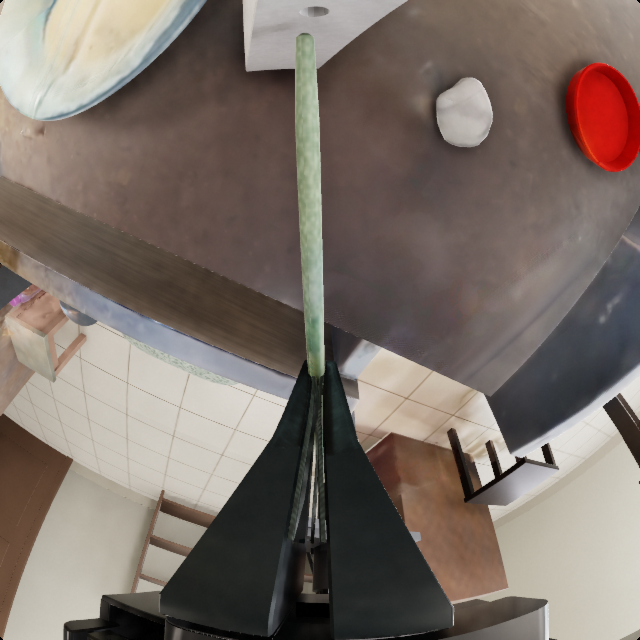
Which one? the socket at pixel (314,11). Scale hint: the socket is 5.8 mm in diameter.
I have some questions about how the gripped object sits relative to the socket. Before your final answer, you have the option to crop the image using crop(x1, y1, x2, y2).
crop(190, 0, 370, 180)
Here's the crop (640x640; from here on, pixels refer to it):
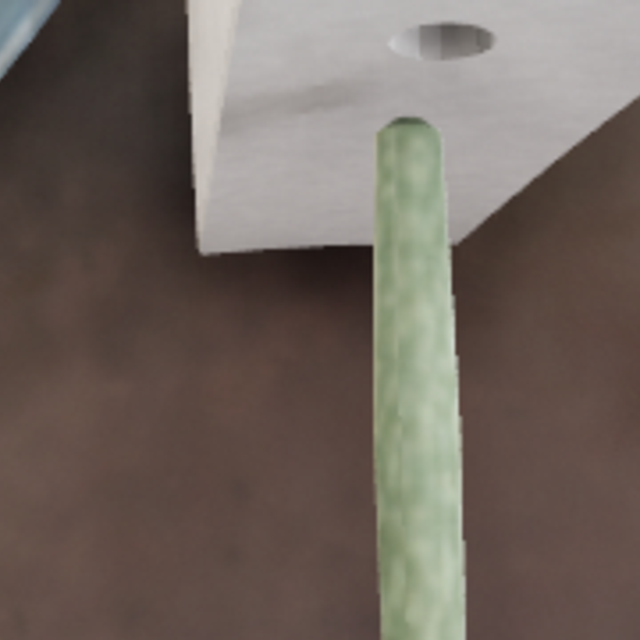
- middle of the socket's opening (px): [443, 42]
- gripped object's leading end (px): [407, 121]
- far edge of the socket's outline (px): [443, 60]
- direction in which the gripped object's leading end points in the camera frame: [-0.02, -0.84, -0.53]
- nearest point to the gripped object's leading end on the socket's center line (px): [445, 88]
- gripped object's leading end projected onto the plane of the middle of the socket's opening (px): [405, 77]

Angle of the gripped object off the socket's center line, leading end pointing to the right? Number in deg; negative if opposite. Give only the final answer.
1.2

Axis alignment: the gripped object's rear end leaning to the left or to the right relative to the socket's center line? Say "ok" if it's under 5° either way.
ok

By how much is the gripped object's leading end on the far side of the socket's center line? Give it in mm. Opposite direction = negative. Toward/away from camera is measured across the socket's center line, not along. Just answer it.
5.7

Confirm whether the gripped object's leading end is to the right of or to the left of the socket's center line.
left

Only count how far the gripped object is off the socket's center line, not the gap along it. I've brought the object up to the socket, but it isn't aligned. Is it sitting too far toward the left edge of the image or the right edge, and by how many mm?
The left edge, 2.3 mm

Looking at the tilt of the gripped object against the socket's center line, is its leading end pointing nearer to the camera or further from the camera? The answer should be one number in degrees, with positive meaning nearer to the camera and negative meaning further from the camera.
-0.4
